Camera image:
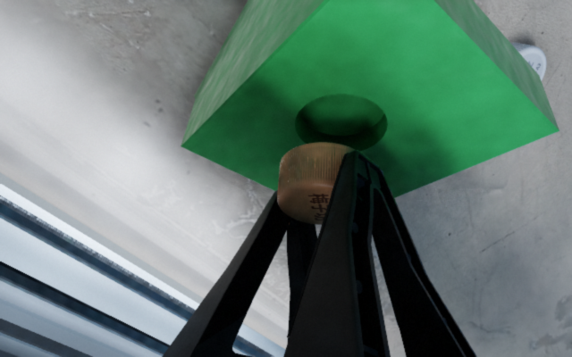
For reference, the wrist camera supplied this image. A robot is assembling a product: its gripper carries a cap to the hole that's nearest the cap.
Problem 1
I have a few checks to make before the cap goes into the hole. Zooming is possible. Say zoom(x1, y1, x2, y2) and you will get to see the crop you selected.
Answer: zoom(210, 60, 430, 280)
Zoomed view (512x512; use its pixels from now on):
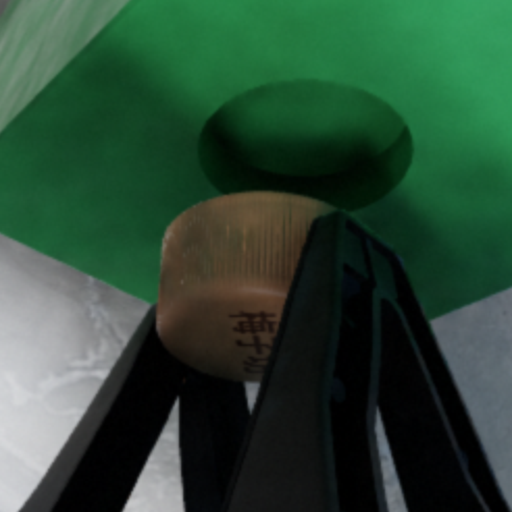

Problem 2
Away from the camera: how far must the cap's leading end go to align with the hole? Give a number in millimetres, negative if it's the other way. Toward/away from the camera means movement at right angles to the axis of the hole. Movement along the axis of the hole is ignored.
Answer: -3.6

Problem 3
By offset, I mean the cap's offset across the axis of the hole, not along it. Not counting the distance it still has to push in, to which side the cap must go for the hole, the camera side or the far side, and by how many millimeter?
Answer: To the camera side, 3.6 mm.

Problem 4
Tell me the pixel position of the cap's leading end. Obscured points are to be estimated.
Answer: (264, 251)

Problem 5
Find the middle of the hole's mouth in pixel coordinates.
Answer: (303, 156)

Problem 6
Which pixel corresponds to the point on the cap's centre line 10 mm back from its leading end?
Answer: (262, 310)

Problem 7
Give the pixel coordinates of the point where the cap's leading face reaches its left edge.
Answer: (163, 248)

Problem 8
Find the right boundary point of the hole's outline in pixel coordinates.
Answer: (412, 158)

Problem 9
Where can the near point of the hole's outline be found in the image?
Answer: (308, 79)

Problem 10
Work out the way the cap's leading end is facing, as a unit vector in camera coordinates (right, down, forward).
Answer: [0.08, -0.86, 0.51]

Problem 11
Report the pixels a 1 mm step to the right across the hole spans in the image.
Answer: 6.6

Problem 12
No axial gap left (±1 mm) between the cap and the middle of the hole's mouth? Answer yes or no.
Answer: no

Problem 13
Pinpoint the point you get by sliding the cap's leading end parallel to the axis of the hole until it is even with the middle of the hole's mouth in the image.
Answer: (269, 170)
